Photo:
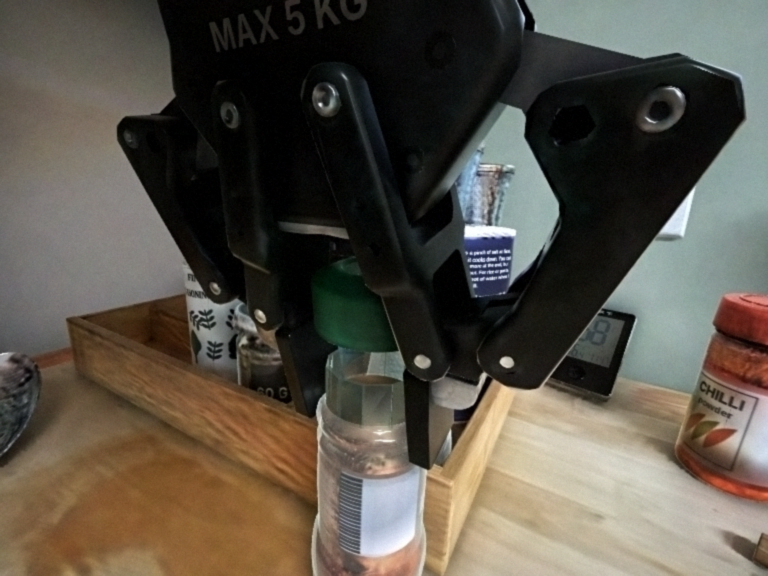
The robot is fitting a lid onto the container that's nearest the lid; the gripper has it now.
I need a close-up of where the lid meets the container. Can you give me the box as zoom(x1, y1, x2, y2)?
zoom(270, 260, 460, 450)
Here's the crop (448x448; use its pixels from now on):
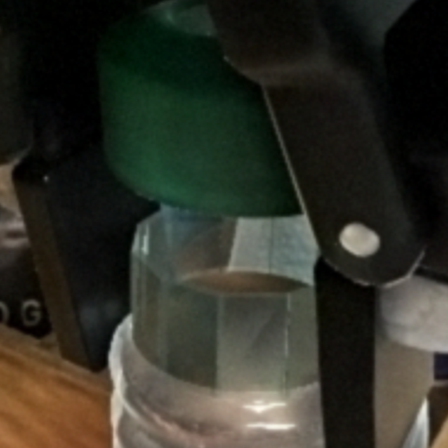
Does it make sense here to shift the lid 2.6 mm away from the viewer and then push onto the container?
Not yet. Tilt the lid's upper end 5° away from the viewer, pivoting on its bottom. Then make that move, and slide it straight on.
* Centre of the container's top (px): (250, 238)
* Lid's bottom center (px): (250, 148)
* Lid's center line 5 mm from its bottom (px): (251, 115)
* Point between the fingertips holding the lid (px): (242, 380)
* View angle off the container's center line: 64°
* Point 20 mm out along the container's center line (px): (255, 107)
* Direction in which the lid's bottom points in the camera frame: [-0.03, 0.94, 0.33]
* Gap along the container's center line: 14.9 mm
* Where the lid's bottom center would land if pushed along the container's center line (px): (247, 246)
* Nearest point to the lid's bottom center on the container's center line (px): (254, 142)
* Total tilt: 5°
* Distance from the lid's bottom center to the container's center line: 2.7 mm
